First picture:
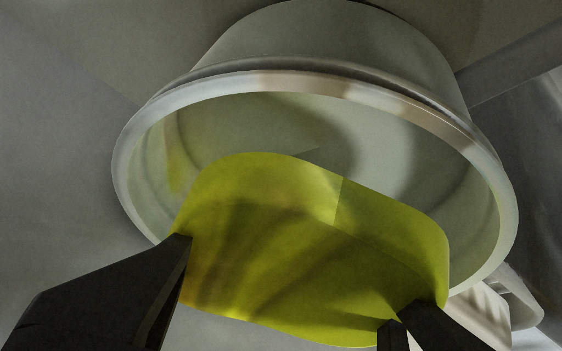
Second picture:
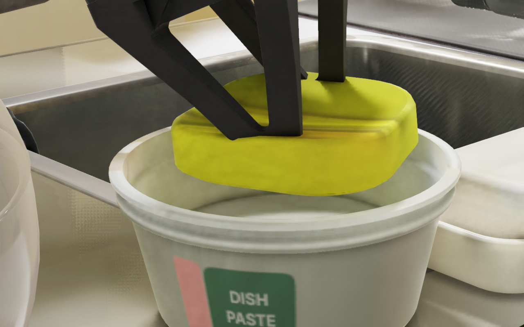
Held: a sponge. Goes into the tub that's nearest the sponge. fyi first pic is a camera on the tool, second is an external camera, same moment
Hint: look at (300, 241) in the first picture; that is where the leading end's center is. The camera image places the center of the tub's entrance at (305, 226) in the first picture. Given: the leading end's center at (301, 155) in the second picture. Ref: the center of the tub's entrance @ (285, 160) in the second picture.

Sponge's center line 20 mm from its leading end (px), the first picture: (291, 295)
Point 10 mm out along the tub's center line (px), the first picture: (301, 252)
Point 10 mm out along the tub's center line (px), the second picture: (285, 134)
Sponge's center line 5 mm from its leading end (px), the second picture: (301, 142)
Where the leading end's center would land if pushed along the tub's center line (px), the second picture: (301, 161)
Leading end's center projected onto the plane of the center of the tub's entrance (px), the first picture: (301, 235)
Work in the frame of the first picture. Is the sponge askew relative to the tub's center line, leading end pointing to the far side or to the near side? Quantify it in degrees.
Far side, 1°
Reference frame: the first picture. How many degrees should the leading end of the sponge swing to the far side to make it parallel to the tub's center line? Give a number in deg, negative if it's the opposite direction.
-1
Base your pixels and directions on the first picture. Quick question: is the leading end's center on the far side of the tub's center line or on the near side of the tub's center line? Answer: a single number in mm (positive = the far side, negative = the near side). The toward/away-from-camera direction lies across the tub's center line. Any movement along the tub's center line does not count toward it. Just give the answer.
6.1
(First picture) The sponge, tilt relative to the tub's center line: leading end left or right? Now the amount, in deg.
Right, 1°
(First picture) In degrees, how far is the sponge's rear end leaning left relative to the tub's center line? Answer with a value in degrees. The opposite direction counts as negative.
1
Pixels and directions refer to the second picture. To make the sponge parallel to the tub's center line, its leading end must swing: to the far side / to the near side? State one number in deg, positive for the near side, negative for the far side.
1
